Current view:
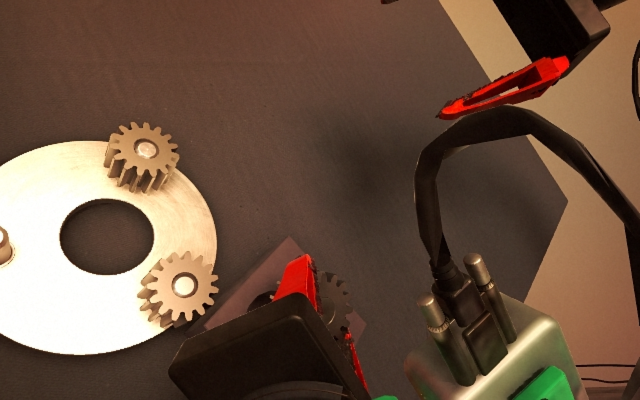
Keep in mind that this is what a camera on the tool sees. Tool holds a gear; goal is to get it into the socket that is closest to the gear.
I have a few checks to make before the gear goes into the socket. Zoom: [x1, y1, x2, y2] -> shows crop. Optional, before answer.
[200, 220, 370, 390]
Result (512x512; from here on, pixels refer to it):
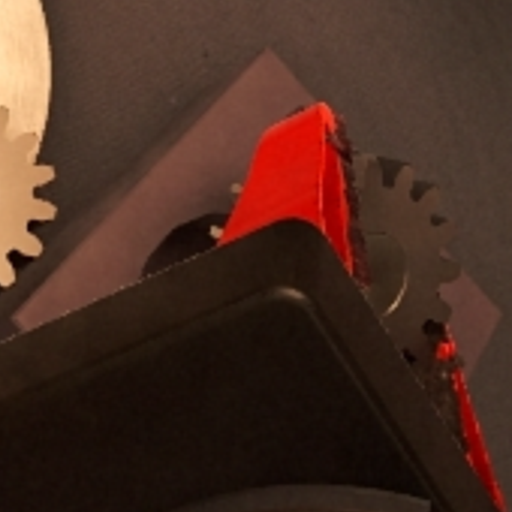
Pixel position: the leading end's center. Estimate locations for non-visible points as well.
(300, 248)
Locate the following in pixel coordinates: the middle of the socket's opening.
(230, 320)
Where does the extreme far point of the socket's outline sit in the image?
(313, 290)
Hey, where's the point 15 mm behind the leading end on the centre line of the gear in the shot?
(341, 264)
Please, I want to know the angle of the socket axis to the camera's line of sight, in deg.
31
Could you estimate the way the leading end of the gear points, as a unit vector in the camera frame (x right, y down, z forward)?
[-0.58, 0.05, 0.82]
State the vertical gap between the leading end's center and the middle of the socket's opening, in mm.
29.2
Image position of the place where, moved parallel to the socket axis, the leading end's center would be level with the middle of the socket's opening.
(227, 275)
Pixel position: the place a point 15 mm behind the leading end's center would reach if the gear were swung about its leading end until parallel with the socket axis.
(342, 233)
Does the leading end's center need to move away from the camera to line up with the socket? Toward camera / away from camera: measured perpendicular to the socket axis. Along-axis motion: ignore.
no
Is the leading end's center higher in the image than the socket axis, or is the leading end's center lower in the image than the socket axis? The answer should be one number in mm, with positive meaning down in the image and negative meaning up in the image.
-9.1
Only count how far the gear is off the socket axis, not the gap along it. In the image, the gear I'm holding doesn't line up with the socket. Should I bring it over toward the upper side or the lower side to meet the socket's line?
lower
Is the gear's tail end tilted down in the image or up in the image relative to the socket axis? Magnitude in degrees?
21° down
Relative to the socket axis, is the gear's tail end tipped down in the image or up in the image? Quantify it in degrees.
21° down
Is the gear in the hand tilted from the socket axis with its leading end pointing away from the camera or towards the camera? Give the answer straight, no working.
away
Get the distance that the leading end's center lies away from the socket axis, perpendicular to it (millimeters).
9.3
